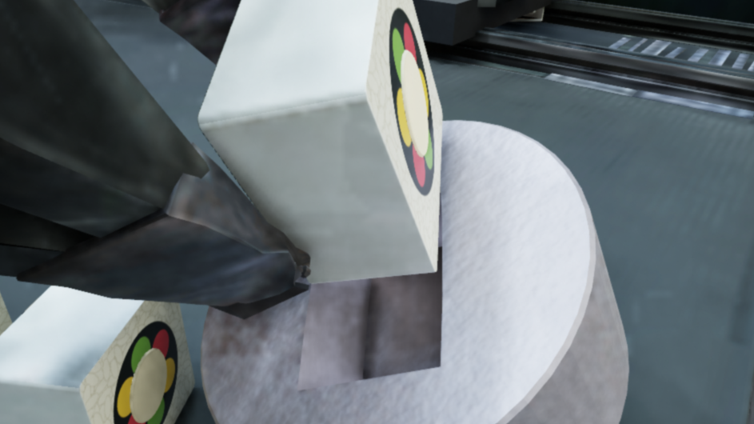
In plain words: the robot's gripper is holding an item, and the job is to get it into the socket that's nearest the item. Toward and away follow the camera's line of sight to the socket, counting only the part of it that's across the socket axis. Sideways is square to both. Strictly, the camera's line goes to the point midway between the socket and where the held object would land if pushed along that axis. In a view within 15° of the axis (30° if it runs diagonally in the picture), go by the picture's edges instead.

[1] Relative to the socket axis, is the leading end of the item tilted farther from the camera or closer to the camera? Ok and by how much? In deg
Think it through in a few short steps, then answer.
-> Leading end at (382, 193)
30 mm back along its center line: (322, 55)
If it were straight, that would be at (294, 60)
The difference has a component of 10.5 px closer to the camera
At about 3.22 px/mm, that's 10.5 / 3.22 = 3.3 mm
Its back end leans asin(3.3 / 30) = 6° that way, so its leading end points farther from the camera
Final answer: farther, 6°
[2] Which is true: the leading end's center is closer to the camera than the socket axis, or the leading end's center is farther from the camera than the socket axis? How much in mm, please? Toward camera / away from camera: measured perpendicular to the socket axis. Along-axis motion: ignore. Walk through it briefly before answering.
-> Leading end at (382, 193), socket at (373, 270)
Gap along the axis ≈ 4.9 mm
Pushed straight in, it lands at (393, 210)
Its miss has a component of 37.4 px farther from the camera
Scale that way ≈ 3.77 px/mm
Offset = 37.4 / 3.77 = 9.9 mm
Final answer: farther, 9.9 mm
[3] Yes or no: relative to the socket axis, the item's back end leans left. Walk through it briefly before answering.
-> Leading end at (382, 193)
30 mm back along its center line: (322, 55)
If it were straight, that would be at (294, 60)
The difference has a component of 24.5 px right
At about 6.96 px/mm, that's 24.5 / 6.96 = 3.5 mm
Its back end leans asin(3.5 / 30) = 7° that way, so its leading end points left
Final answer: no
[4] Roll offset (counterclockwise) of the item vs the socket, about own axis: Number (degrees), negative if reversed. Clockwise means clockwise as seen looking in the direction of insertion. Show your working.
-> Across its leading end, its midline runs from (327, 200) to (440, 185)
Matched to the socket, that would run from (327, 202) to (440, 183)
So it's rolled about 2° clockwise
Final answer: -2
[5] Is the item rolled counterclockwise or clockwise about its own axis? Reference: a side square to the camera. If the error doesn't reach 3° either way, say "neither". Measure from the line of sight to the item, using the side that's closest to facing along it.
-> clockwise
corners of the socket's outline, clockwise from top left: (323, 202), (441, 167), (443, 366), (294, 391)
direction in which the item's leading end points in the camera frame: [0.27, 0.56, 0.78]
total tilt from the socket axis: 9°
